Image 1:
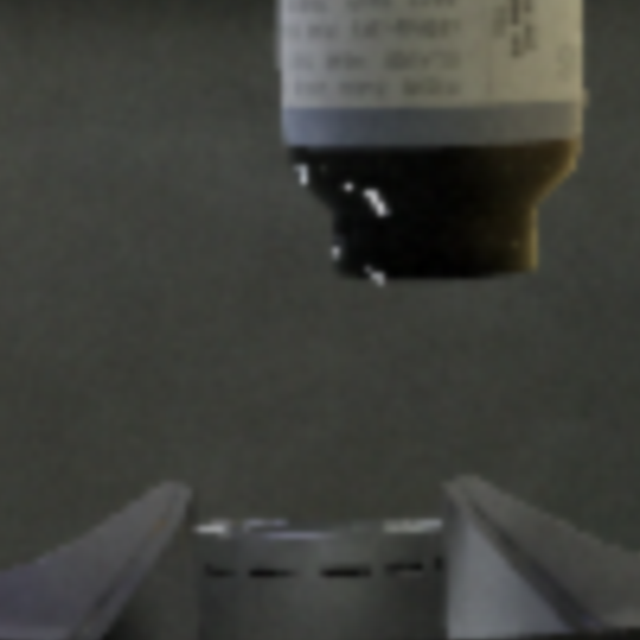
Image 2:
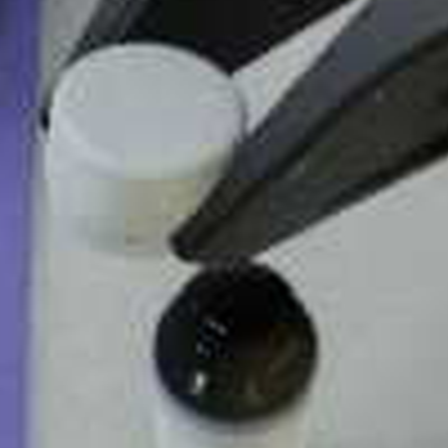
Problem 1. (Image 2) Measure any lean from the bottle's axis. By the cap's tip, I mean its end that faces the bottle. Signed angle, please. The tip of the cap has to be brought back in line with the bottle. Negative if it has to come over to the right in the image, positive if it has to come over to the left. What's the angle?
-8.3°

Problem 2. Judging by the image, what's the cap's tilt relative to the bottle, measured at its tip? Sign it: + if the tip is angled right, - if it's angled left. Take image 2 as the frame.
-8.3°

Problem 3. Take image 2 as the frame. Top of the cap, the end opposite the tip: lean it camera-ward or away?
Camera-ward

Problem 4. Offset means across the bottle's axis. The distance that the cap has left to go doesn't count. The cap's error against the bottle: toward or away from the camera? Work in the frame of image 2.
Away

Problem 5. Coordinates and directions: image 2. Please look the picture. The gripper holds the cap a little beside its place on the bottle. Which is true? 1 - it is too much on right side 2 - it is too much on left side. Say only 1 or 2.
2
